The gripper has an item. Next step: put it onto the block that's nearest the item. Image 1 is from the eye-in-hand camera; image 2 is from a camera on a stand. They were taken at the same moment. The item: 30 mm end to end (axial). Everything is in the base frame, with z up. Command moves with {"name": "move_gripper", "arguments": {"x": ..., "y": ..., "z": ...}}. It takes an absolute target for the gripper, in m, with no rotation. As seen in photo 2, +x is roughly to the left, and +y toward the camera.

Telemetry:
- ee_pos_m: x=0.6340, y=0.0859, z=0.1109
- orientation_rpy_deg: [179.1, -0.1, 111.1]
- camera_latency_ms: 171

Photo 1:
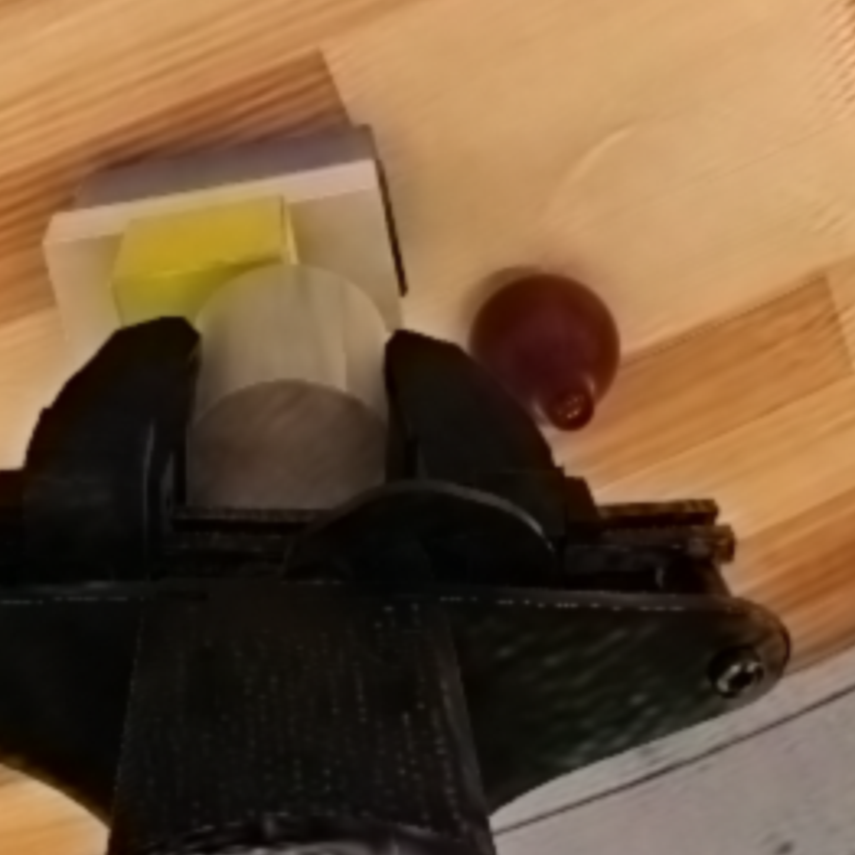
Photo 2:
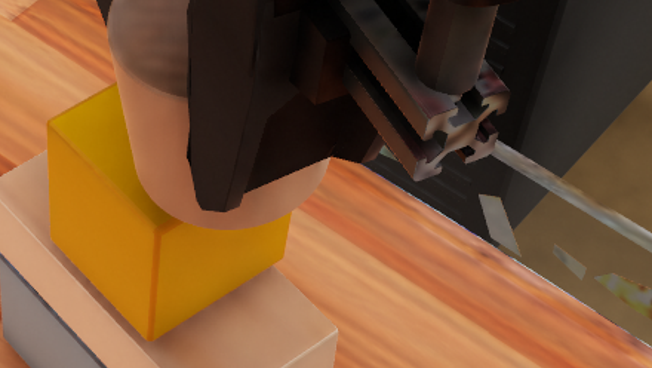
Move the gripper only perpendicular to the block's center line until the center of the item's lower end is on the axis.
{"name": "move_gripper", "arguments": {"x": 0.6415, "y": 0.0769, "z": 0.1109}}
